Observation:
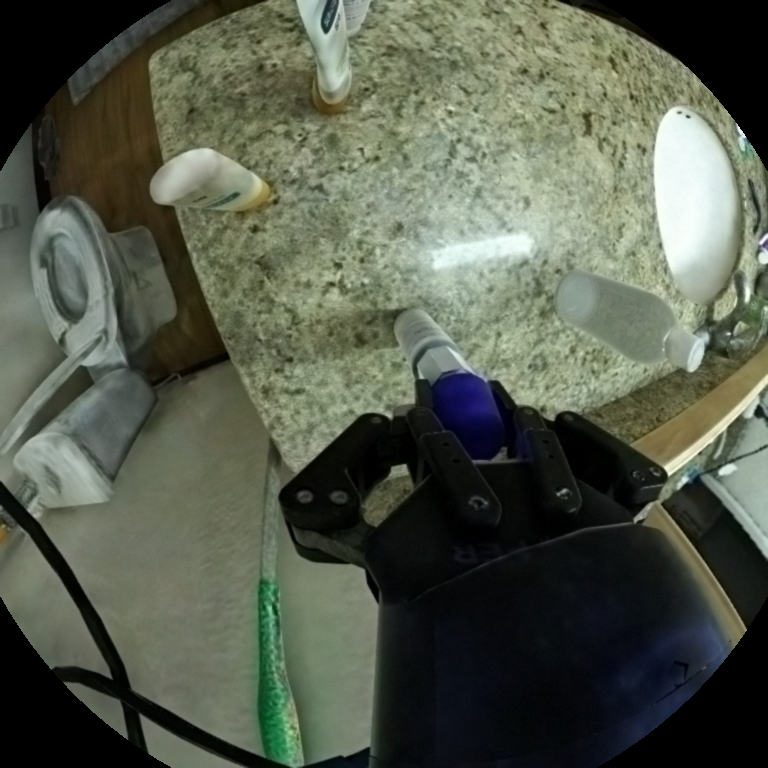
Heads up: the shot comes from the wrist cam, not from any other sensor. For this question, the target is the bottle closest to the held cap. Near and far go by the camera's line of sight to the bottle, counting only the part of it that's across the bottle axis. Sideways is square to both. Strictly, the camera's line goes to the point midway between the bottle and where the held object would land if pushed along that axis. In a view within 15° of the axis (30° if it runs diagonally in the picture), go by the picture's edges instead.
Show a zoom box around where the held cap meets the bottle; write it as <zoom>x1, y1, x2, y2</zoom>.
<zoom>410, 370, 530, 490</zoom>
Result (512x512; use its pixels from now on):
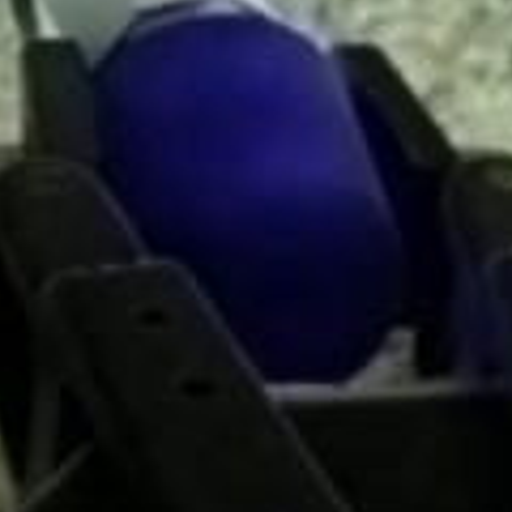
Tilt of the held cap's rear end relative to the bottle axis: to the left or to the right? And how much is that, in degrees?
11 deg left
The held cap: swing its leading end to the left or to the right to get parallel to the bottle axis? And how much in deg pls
11 deg left
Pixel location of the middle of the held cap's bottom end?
x=210, y=134
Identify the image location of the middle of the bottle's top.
x=192, y=94
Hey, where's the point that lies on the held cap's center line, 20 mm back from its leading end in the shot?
x=236, y=239
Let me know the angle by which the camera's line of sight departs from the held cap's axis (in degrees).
39
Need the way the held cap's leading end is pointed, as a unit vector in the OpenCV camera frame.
[0.05, -0.56, 0.83]
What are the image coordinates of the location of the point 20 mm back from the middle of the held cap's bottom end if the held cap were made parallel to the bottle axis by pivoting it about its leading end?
x=267, y=225
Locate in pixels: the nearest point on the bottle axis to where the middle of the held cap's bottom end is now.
x=210, y=123
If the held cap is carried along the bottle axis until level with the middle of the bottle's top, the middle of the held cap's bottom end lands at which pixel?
x=192, y=105
